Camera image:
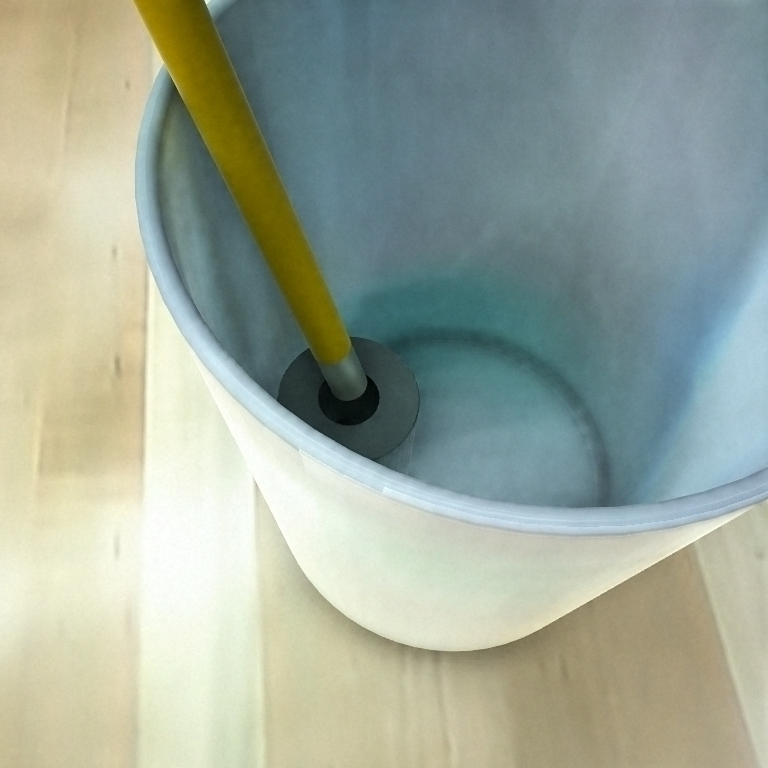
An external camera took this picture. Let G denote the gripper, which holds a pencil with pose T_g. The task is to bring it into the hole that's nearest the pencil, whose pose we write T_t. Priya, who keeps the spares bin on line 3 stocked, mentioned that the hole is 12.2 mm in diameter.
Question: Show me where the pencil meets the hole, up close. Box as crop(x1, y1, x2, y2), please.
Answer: crop(250, 270, 440, 460)
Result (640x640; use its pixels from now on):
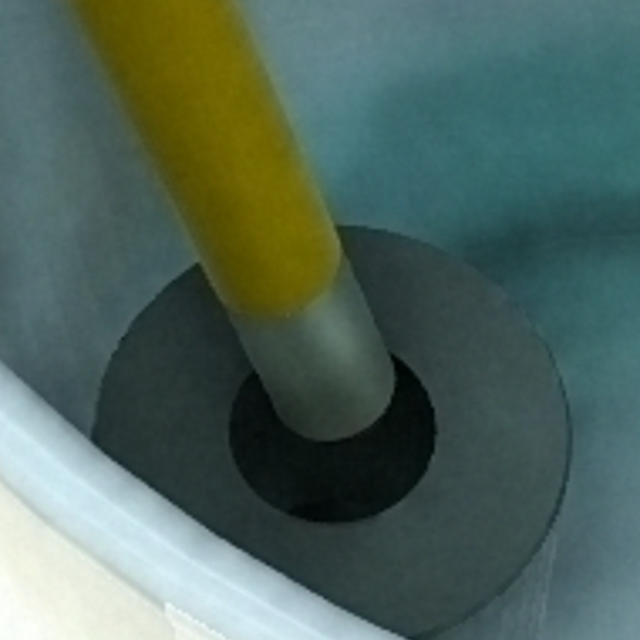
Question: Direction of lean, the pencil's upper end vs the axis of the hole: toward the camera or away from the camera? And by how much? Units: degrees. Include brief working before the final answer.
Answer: Leading end at (342, 403)
20 mm back along its center line: (250, 207)
If it were straight, that would be at (343, 228)
The difference has a component of 27.1 px away from the camera
At about 16.82 px/mm, that's 27.1 / 16.82 = 1.6 mm
Its upper end leans asin(1.6 / 20) = 5° that way, so its leading end points toward the camera
Answer: away, 5°
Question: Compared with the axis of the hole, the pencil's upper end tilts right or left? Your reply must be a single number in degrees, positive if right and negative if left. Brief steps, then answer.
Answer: Leading end at (342, 403)
20 mm back along its center line: (250, 207)
If it were straight, that would be at (343, 228)
The difference has a component of 93.8 px left
At about 19.5 px/mm, that's 93.8 / 19.5 = 4.8 mm
Its upper end leans asin(4.8 / 20) = 14° that way, so its leading end points right
Answer: -14
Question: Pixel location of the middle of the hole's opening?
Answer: (332, 428)
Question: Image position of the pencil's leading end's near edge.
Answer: (341, 450)
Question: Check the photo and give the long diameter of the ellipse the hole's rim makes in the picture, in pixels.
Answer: 208 px
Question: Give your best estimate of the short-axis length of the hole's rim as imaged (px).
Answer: 185 px
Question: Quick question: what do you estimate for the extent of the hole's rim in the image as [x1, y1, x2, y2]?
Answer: [229, 337, 436, 522]
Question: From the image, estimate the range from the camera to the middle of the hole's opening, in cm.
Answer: 16.5 cm
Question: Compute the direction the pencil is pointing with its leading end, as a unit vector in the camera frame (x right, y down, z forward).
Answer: [0.21, 0.51, 0.83]
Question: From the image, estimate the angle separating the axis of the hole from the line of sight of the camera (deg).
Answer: 26°
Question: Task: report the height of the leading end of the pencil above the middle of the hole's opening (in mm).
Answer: 3.6 mm
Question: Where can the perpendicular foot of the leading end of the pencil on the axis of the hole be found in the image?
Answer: (332, 401)
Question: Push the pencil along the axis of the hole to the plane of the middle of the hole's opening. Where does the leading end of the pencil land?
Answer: (342, 431)
